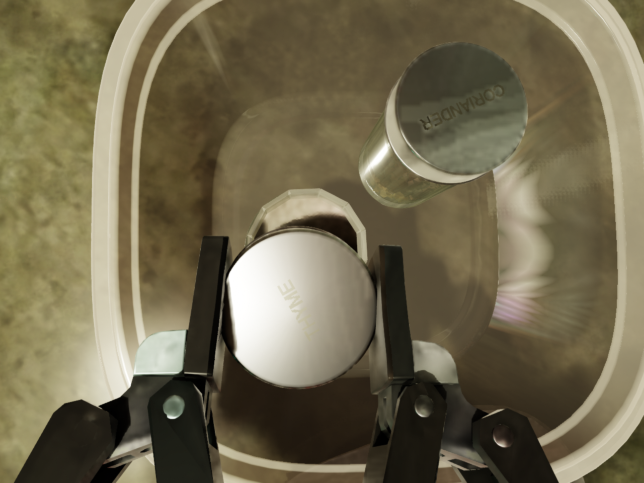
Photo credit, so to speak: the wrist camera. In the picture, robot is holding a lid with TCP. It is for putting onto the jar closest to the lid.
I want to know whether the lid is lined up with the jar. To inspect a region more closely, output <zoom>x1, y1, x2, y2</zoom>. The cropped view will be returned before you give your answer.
<zoom>140, 110, 510, 480</zoom>
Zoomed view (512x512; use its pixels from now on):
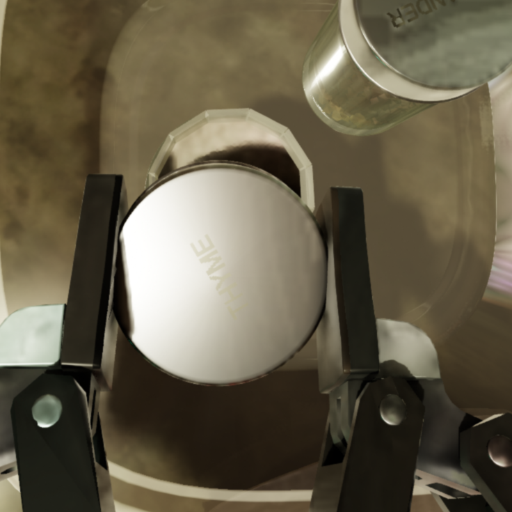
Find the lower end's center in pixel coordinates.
x=218, y=264
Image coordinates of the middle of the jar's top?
x=232, y=190
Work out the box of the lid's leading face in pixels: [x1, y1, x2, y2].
[113, 160, 321, 366]
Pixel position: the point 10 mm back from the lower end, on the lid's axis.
x=220, y=273
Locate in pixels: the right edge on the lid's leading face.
x=321, y=263
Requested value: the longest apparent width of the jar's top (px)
169 px
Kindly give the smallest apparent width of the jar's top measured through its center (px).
165 px
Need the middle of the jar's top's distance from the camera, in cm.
14.8 cm
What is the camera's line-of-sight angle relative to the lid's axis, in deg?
9.9°
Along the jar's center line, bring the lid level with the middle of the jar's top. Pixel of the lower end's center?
x=218, y=263
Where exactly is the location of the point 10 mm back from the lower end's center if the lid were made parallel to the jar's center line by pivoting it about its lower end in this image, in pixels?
x=220, y=267
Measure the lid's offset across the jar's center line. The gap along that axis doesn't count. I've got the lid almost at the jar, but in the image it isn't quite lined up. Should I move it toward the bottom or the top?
top
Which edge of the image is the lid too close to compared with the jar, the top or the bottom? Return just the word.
bottom
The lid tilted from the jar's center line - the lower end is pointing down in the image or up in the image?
up
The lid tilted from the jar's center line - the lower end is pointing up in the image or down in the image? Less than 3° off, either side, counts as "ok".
up
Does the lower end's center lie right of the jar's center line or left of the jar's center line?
left
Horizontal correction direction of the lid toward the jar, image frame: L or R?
R
